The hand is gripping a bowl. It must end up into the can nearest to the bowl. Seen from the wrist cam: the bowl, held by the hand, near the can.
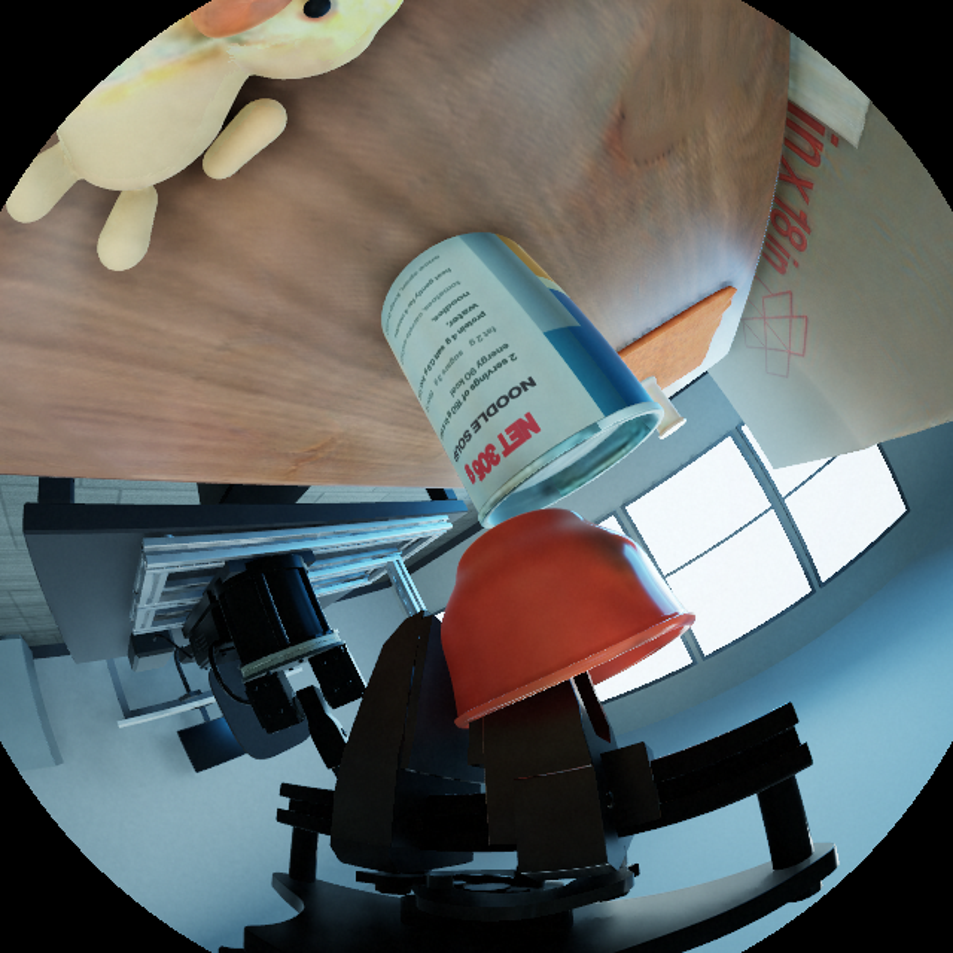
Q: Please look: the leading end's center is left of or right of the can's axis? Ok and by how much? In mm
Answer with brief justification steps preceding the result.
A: Leading end at (519, 546), can at (576, 474)
Gap along the axis ≈ 12.3 mm
Pushed straight in, it lands at (492, 497)
Its miss has a component of 82.4 px left
Scale that way ≈ 3.87 px/mm
Offset = 82.4 / 3.87 = 21.3 mm
So: Left, 21.3 mm
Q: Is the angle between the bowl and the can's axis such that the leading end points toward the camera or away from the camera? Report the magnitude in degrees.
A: Away, 23°
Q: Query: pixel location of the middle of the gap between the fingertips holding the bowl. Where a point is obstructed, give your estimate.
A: (477, 623)
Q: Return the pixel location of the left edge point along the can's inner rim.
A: (491, 525)
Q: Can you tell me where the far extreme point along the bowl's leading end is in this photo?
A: (538, 566)
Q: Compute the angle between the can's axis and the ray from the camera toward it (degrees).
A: 81°
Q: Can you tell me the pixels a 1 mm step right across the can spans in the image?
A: 3.3
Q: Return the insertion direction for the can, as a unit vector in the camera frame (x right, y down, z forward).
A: [-0.46, -0.84, 0.29]
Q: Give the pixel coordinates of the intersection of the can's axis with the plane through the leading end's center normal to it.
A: (598, 509)
